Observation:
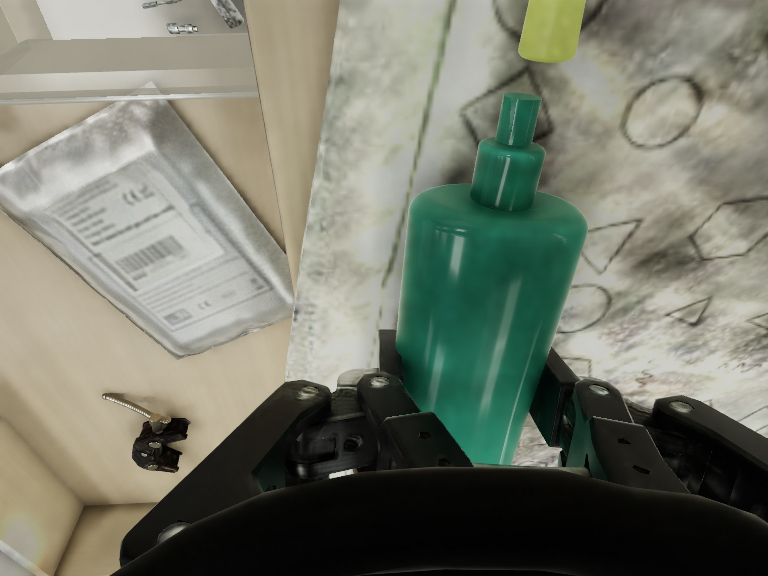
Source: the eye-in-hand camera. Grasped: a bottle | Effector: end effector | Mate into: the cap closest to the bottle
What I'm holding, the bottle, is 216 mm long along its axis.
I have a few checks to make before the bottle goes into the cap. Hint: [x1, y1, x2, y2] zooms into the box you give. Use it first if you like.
[440, 0, 670, 230]
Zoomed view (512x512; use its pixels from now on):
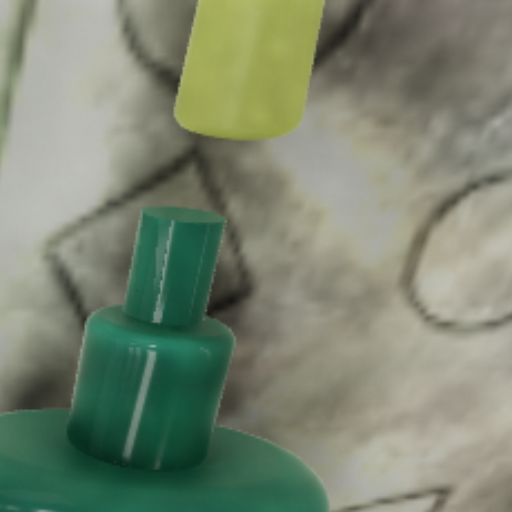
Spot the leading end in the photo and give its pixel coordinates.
[183, 214]
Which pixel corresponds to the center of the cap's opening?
[235, 124]
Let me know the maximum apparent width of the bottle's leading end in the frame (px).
85 px
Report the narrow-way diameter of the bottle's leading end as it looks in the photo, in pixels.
14 px
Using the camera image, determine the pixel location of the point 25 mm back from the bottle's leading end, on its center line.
[136, 443]
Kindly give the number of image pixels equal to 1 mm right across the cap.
10.7
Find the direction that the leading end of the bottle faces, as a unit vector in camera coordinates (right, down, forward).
[0.06, -0.84, -0.54]
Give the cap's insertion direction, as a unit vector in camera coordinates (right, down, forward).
[0.00, -0.76, -0.65]
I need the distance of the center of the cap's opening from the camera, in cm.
11.6 cm
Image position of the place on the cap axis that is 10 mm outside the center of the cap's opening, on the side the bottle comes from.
[213, 230]
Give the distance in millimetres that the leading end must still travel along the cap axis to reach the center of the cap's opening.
8.8 mm
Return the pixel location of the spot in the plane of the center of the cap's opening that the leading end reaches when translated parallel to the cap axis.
[201, 121]
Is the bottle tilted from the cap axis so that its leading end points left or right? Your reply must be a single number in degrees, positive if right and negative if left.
1
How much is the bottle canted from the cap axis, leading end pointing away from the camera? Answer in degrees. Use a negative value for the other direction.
9
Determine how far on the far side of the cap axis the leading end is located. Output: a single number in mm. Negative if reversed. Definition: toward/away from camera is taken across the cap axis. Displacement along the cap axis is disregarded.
0.1
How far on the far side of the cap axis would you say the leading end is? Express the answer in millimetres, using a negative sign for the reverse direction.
0.1
